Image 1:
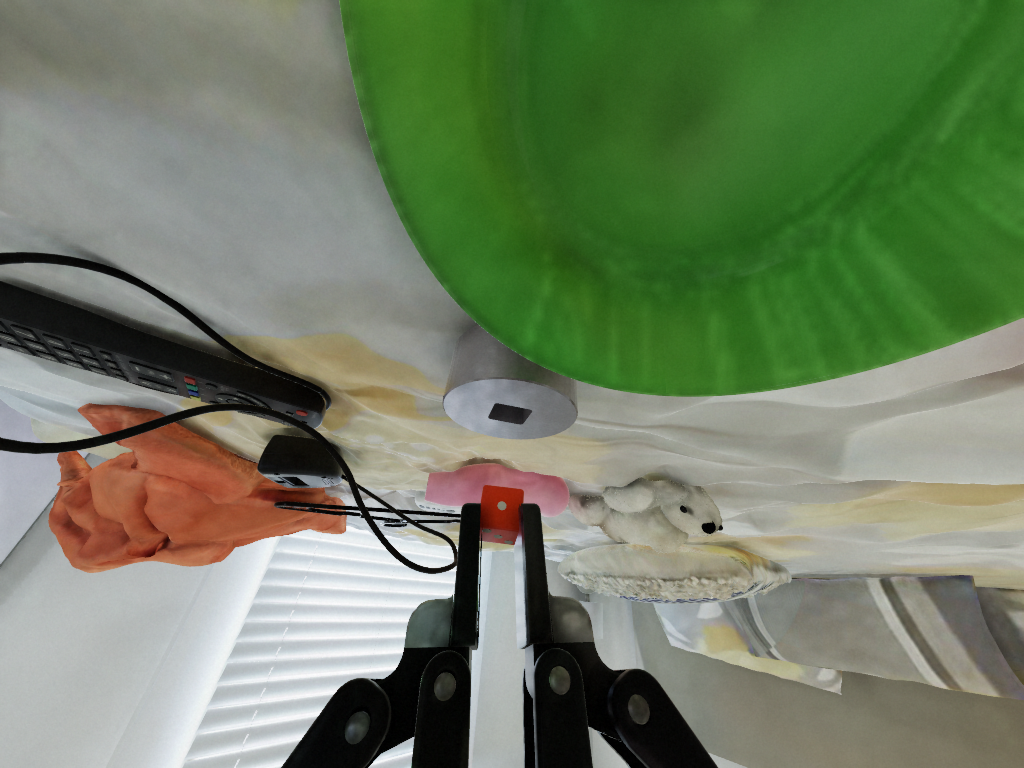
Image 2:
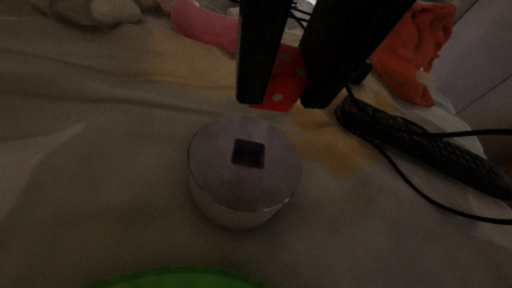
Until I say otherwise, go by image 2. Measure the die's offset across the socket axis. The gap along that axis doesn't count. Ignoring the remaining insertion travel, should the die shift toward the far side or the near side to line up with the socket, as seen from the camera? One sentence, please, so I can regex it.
It should shift toward the near side.
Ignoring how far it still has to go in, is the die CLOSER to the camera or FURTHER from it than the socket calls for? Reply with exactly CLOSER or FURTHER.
FURTHER
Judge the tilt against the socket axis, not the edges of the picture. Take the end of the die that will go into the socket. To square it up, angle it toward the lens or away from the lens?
Toward the lens
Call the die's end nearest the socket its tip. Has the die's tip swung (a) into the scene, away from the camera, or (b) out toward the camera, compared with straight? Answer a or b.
a
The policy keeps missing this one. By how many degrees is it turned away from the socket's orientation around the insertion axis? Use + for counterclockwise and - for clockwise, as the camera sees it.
10.3°
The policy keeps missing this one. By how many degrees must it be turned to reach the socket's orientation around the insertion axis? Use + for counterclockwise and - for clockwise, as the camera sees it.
-10.3°
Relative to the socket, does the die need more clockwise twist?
Yes.
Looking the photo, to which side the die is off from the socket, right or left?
Left
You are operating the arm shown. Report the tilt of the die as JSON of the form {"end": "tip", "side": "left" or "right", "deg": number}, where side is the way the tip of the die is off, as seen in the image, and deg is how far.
{"end": "tip", "side": "left", "deg": 5.7}
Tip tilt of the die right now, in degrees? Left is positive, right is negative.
+5.7°
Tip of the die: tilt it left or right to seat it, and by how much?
Right by 5.7°
